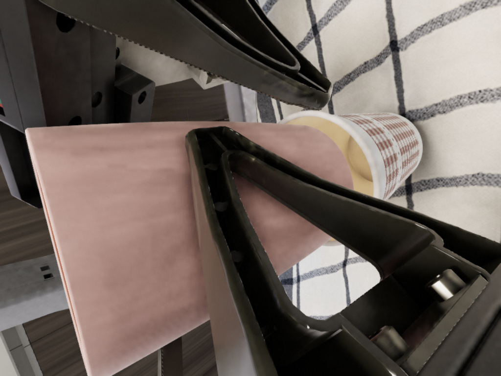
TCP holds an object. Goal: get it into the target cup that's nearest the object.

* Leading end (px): (304, 184)
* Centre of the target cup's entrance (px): (309, 182)
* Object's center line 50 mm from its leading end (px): (220, 208)
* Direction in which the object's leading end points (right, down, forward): [0.79, -0.20, 0.59]
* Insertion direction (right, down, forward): [0.72, -0.28, 0.64]
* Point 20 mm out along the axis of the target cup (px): (285, 193)
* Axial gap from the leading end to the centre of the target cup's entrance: 8 mm
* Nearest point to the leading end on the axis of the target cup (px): (300, 186)
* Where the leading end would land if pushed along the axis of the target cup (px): (313, 180)
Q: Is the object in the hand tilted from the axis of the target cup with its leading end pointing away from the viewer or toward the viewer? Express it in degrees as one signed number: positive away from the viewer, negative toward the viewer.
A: -3
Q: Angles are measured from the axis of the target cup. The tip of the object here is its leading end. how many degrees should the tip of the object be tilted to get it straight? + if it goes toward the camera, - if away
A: -3°
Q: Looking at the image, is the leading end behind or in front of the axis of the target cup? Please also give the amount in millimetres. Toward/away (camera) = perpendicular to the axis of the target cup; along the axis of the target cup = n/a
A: In front, 3 mm
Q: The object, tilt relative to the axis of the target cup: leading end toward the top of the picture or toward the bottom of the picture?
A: Down
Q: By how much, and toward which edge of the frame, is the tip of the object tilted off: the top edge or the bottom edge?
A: 6° toward the bottom edge
